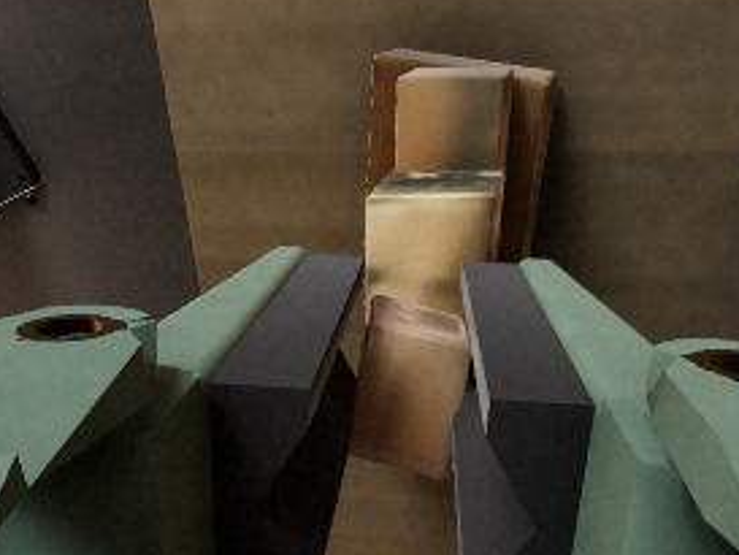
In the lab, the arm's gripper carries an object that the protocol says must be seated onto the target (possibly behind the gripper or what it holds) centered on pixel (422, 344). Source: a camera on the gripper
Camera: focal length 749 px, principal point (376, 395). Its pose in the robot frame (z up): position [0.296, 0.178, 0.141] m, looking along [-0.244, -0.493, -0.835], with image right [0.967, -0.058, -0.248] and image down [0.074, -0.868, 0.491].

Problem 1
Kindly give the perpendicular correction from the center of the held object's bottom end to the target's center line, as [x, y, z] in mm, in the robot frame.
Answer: [0.1, -0.1, 0.0]

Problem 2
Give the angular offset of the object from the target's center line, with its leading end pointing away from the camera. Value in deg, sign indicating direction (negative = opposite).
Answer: 10.2

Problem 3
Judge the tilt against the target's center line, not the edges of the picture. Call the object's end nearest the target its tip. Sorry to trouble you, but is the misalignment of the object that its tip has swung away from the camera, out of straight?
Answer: Yes

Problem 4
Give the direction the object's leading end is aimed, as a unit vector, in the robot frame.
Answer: [-0.19, -0.11, -0.98]

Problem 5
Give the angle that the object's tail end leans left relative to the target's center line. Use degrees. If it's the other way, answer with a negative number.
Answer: -7.3

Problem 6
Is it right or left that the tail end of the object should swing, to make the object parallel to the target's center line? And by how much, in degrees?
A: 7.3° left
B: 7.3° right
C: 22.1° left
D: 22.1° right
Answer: A

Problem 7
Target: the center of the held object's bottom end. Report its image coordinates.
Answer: (410, 370)

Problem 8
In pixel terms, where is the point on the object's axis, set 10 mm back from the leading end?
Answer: (408, 398)

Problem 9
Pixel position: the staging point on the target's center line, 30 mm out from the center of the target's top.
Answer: (374, 452)

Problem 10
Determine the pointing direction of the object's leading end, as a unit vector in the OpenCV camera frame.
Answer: [0.07, -0.40, 0.92]

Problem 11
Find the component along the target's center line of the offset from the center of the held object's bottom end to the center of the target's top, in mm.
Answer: 8.7 mm

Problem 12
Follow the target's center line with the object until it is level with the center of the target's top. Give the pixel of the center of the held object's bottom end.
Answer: (422, 344)

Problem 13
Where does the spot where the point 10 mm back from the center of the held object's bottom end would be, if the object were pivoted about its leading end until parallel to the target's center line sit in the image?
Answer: (394, 405)
